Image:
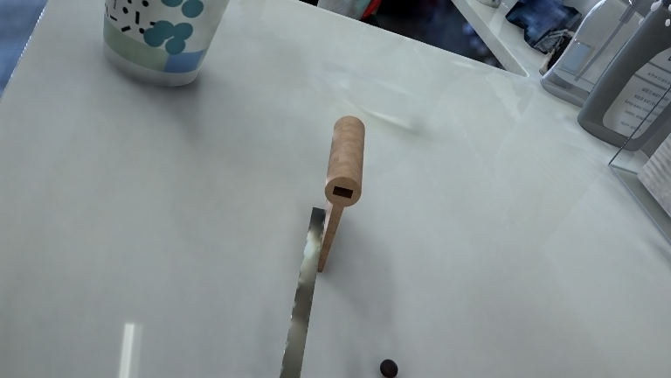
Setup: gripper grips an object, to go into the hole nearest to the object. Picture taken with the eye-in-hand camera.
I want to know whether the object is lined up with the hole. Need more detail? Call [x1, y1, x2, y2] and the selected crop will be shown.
[240, 120, 390, 270]
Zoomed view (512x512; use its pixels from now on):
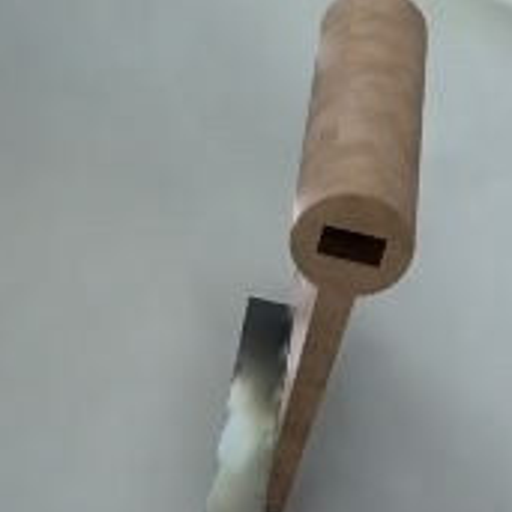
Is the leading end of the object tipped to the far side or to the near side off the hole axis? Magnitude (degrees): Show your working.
Leading end at (271, 307)
30 mm back along its center line: (244, 456)
If it were straight, that would be at (246, 464)
The difference has a component of 7.8 px to the near side
At about 6.92 px/mm, that's 7.8 / 6.92 = 1.1 mm
Its back end leans asin(1.1 / 30) = 2° that way, so its leading end points to the far side
Answer: 2° to the far side
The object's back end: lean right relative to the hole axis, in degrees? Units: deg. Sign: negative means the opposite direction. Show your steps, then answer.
Leading end at (271, 307)
30 mm back along its center line: (244, 456)
If it were straight, that would be at (246, 464)
The difference has a component of 3.2 px left
At about 9.06 px/mm, that's 3.2 / 9.06 = 0.4 mm
Its back end leans asin(0.4 / 30) = 1° that way, so its leading end points right
Answer: -1
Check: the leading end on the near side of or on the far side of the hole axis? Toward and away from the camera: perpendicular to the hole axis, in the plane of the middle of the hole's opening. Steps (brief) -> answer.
Leading end at (271, 307), hole at (351, 246)
Gap along the axis ≈ 23.5 mm
Pushed straight in, it lands at (287, 204)
Its miss has a component of 33.5 px to the near side
Scale that way ≈ 6.26 px/mm
Offset = 33.5 / 6.26 = 5.4 mm
Answer: Near side
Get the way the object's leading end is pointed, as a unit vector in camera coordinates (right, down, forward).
[0.08, -0.52, 0.85]
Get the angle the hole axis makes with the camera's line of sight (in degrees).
34
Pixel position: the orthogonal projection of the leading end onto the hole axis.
(340, 351)
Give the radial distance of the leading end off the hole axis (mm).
10.6
